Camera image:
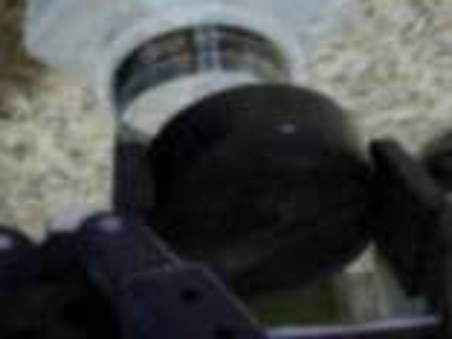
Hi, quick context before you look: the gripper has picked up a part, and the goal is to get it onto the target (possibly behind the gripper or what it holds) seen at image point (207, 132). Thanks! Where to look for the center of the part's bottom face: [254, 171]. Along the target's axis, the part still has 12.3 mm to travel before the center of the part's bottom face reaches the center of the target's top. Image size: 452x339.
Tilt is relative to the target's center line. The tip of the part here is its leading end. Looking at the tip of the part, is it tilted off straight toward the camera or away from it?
Away
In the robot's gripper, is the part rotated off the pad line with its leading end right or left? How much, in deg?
0 degrees
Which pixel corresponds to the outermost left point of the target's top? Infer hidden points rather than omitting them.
[111, 146]
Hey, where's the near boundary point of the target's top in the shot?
[195, 69]
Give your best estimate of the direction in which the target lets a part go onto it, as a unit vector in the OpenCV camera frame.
[-0.04, -0.75, 0.66]
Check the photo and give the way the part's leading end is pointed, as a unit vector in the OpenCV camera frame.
[-0.01, -0.58, 0.82]
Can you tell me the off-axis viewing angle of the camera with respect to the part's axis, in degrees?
45 degrees
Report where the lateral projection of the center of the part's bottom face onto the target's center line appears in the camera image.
[213, 173]
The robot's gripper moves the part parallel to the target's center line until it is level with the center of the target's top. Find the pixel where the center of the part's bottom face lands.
[247, 130]
